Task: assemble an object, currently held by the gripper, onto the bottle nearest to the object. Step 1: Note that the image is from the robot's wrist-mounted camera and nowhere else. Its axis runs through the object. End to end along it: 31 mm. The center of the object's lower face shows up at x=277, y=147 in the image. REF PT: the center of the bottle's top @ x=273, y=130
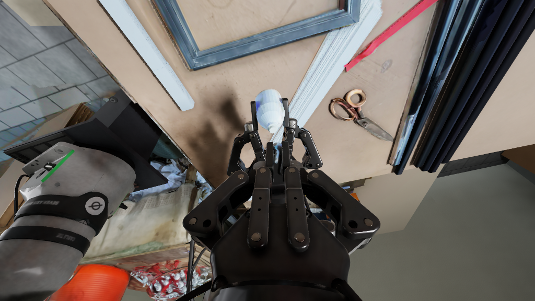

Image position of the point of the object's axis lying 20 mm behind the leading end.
x=276, y=156

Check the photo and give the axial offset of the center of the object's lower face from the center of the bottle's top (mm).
30.9 mm

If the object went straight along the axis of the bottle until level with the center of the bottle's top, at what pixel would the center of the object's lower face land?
x=274, y=130

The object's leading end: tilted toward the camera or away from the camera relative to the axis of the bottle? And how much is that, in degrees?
Away, 22.0 degrees

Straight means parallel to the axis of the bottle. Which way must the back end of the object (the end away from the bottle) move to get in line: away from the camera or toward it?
Away from the camera

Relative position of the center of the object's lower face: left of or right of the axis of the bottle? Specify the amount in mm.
Right, 1.6 mm

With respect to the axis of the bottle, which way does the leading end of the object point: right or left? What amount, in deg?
Right, 6.5 degrees

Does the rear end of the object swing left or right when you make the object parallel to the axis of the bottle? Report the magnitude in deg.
Right, 6.5 degrees
